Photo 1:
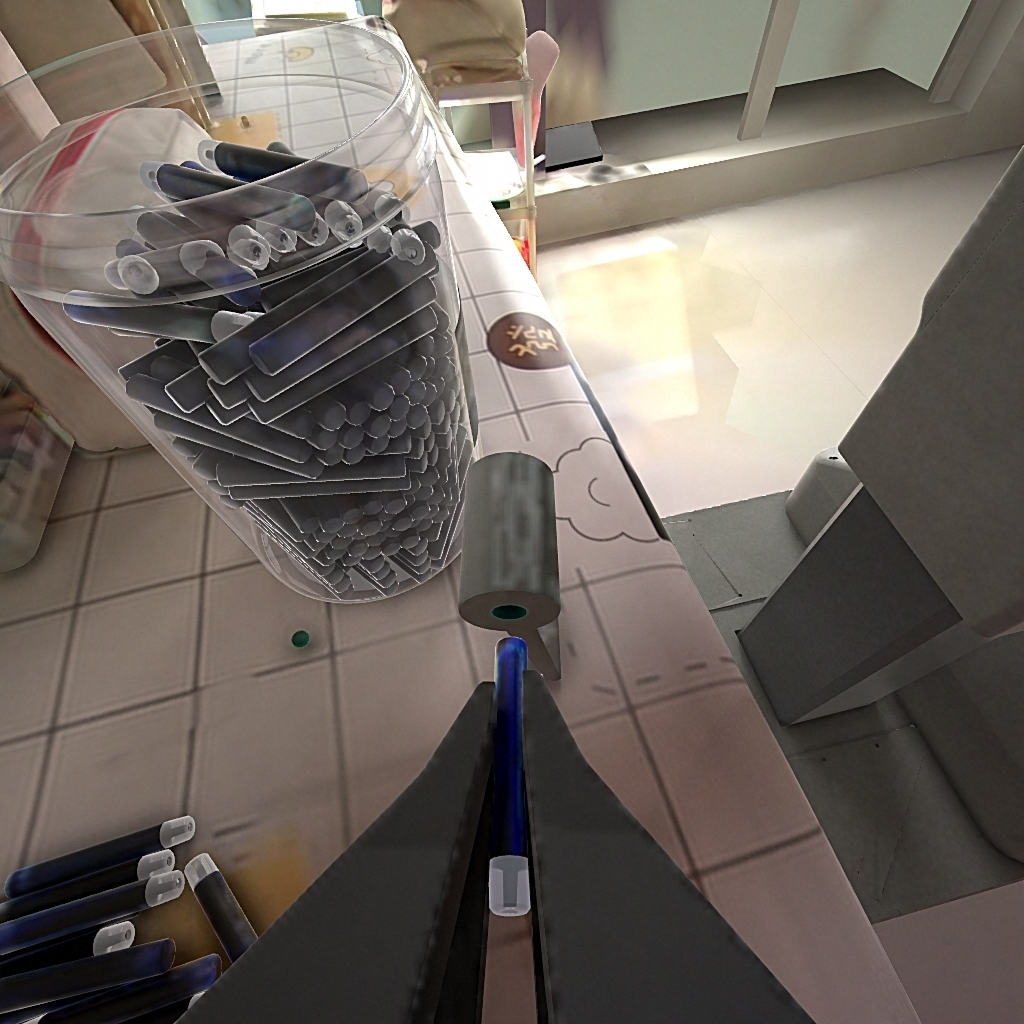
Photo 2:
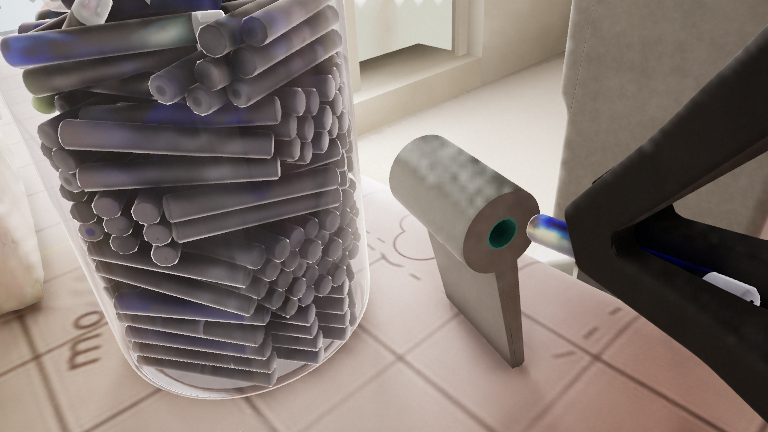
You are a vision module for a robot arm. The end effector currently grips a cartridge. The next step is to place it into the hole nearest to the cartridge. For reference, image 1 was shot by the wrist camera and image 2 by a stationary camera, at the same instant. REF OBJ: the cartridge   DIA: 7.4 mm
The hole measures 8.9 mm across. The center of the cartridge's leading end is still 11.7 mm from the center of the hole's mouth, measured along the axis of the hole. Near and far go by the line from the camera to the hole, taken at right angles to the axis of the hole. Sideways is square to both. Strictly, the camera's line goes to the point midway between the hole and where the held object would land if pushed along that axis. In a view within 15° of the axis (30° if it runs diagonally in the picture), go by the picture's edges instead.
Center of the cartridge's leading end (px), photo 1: [511, 644]
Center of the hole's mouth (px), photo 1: [509, 612]
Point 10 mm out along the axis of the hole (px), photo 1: [509, 650]
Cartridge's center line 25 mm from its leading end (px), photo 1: [510, 751]
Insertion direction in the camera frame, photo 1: [0.00, -0.83, 0.56]
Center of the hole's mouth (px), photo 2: [502, 233]
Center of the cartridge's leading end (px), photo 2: [536, 227]
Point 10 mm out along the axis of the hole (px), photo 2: [526, 252]
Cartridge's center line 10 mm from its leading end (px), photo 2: [566, 238]
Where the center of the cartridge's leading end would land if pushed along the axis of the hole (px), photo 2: [507, 206]
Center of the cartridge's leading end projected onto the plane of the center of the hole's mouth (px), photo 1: [511, 598]
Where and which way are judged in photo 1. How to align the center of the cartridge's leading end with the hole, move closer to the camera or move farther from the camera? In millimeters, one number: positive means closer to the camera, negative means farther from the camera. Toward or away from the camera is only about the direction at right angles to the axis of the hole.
-9
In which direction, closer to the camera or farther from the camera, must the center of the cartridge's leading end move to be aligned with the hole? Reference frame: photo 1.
Farther
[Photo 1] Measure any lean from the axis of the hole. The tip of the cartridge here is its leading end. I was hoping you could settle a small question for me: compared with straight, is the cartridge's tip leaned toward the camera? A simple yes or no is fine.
No
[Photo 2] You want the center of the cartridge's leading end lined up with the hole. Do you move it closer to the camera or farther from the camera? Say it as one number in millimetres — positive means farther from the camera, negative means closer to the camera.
5
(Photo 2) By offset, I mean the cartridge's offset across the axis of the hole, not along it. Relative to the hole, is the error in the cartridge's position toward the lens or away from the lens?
Toward the lens
